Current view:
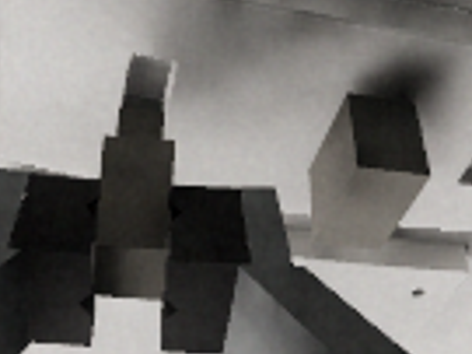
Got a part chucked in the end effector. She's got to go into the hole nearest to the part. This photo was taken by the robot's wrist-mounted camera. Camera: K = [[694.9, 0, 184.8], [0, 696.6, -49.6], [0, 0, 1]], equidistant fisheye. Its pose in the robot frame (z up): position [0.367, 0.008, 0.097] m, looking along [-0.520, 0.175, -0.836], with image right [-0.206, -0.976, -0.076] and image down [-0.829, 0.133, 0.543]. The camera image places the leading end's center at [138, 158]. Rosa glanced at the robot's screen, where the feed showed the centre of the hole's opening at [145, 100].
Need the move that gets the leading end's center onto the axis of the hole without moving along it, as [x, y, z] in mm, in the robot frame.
[1.7, -0.1, 0.0]
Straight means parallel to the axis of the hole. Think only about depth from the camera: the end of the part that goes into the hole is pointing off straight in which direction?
Away from the camera
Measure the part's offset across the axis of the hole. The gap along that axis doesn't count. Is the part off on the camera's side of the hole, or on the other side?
the other side
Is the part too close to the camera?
No.
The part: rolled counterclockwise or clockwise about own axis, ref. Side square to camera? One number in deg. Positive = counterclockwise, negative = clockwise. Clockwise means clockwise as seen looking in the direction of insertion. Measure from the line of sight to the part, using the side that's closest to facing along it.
1
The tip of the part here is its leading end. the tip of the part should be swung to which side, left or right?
right
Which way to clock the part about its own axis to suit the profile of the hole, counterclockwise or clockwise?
clockwise
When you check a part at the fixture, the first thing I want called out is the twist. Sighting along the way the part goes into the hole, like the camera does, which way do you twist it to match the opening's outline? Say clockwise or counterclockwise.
clockwise
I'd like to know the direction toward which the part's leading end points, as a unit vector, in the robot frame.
[-0.22, 0.13, -0.97]
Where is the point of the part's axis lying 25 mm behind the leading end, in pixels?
[129, 270]
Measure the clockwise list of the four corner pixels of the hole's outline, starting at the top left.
[130, 53], [177, 63], [157, 141], [115, 133]
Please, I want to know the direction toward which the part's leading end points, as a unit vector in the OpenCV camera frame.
[-0.01, -0.33, 0.94]
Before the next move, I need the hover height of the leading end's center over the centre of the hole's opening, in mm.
11.3 mm
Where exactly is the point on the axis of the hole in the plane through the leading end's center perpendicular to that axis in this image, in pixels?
[136, 151]
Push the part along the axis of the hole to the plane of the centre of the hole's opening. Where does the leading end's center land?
[146, 107]
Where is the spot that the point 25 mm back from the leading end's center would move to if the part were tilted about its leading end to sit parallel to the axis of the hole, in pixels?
[116, 296]
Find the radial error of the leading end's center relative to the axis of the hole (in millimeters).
1.7 mm
